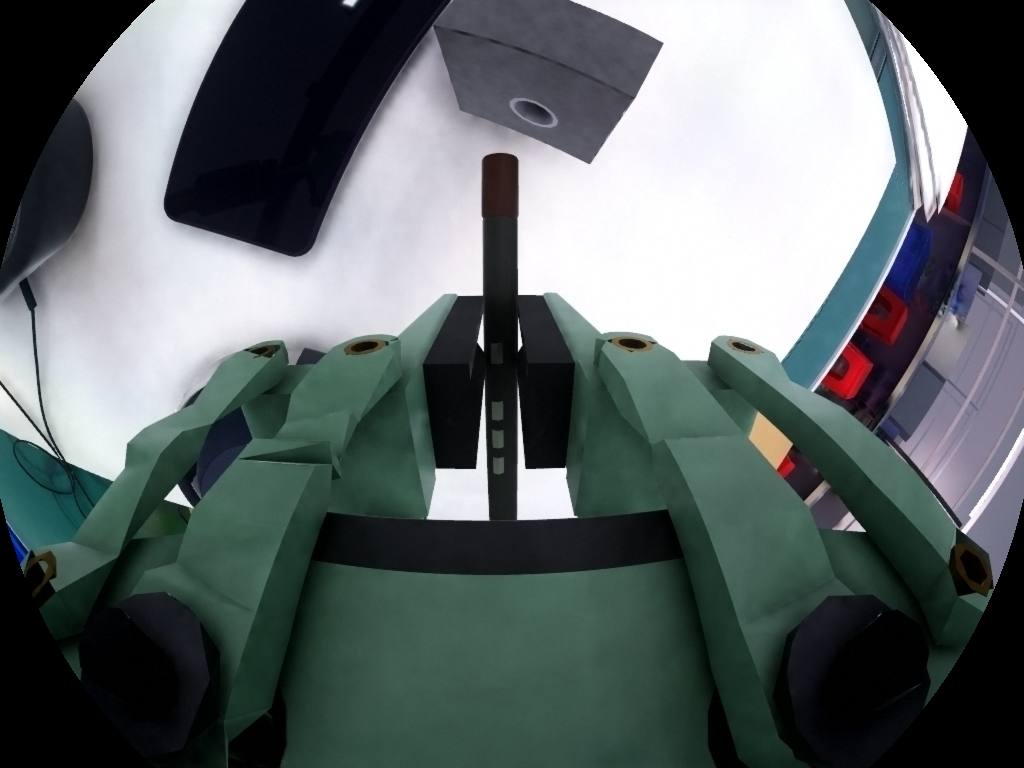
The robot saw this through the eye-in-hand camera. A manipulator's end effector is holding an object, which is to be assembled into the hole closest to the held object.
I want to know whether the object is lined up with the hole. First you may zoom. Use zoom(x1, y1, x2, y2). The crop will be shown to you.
zoom(350, 40, 610, 300)
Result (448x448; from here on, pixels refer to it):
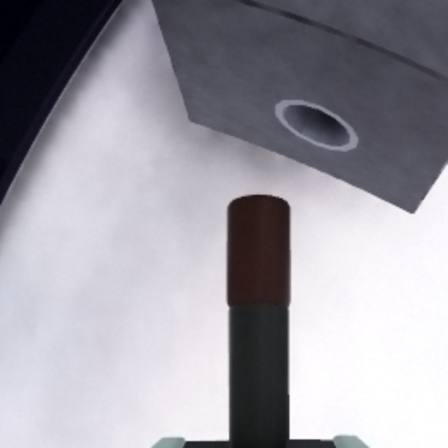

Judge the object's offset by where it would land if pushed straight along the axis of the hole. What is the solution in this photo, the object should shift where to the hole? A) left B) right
B

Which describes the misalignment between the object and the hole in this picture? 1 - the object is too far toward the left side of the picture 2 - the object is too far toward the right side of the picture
1

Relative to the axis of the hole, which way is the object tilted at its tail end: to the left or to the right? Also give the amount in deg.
25 degrees right

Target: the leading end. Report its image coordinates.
(258, 202)

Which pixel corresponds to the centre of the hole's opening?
(316, 125)

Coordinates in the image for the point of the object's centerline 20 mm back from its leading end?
(258, 308)

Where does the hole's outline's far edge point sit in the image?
(308, 138)

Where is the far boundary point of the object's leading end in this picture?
(254, 211)

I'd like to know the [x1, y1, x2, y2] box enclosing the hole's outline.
[282, 104, 349, 146]

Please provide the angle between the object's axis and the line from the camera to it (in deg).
70

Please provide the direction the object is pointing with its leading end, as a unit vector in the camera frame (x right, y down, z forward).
[0.00, -0.96, -0.28]

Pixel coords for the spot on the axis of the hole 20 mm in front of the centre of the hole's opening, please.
(267, 212)

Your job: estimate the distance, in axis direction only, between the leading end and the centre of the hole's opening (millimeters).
19.0

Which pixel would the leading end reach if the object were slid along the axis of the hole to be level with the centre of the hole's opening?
(305, 120)

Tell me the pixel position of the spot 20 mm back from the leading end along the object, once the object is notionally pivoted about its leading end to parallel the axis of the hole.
(208, 298)
